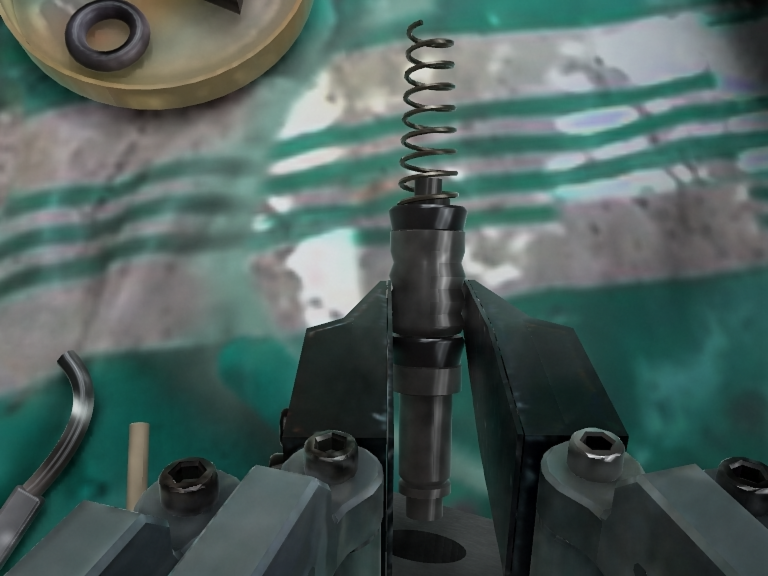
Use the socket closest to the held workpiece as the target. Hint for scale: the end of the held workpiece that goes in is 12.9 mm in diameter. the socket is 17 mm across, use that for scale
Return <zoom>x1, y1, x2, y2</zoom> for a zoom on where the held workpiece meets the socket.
<zoom>260, 166, 670, 576</zoom>
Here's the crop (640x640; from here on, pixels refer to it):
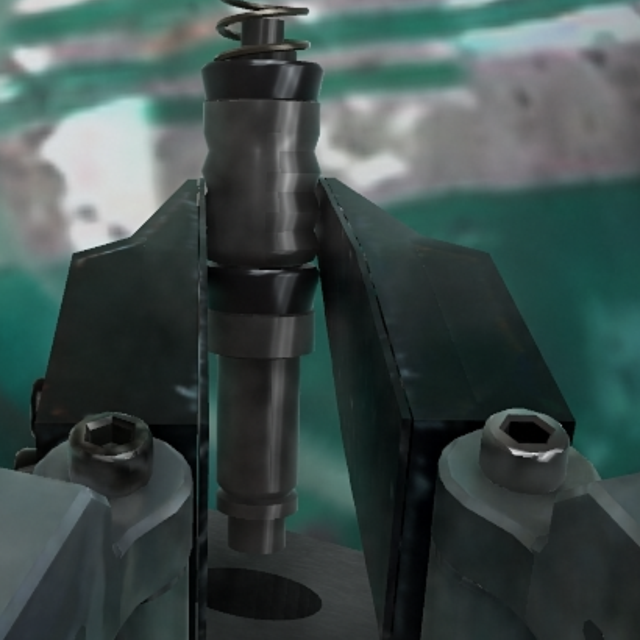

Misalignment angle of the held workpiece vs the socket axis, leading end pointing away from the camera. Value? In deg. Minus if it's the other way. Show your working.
If it were straight, the held workpiece would be seen about 74° from end-on
It's seen about 71° from end-on
Its rear end leans 74 - 71 = 3° toward the camera, so its leading end points away from the camera
Answer: 3

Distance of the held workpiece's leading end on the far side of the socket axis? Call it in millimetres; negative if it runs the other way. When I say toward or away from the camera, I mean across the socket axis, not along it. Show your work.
Leading end at (256, 544), socket at (250, 592)
Gap along the axis ≈ 6.2 mm
Pushed straight in, it lands at (249, 597)
Its miss has a component of 5.0 px toward the camera
Scale that way ≈ 2.86 px/mm
Offset = 5.0 / 2.86 = 1.7 mm
Answer: -1.7

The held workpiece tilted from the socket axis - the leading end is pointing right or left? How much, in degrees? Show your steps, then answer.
Leading end at (256, 544)
50 mm back along its center line: (261, 116)
If it were straight, that would be at (309, 120)
The difference has a component of 47.4 px left
At about 8.6 px/mm, that's 47.4 / 8.6 = 5.5 mm
Its rear end leans asin(5.5 / 50) = 6° that way, so its leading end points right
Answer: Right, 6 deg
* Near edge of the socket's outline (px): (247, 618)
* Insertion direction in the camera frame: [-0.12, 0.99, 0.00]
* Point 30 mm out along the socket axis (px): (281, 341)
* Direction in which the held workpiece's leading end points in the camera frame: [-0.01, 1.00, 0.03]
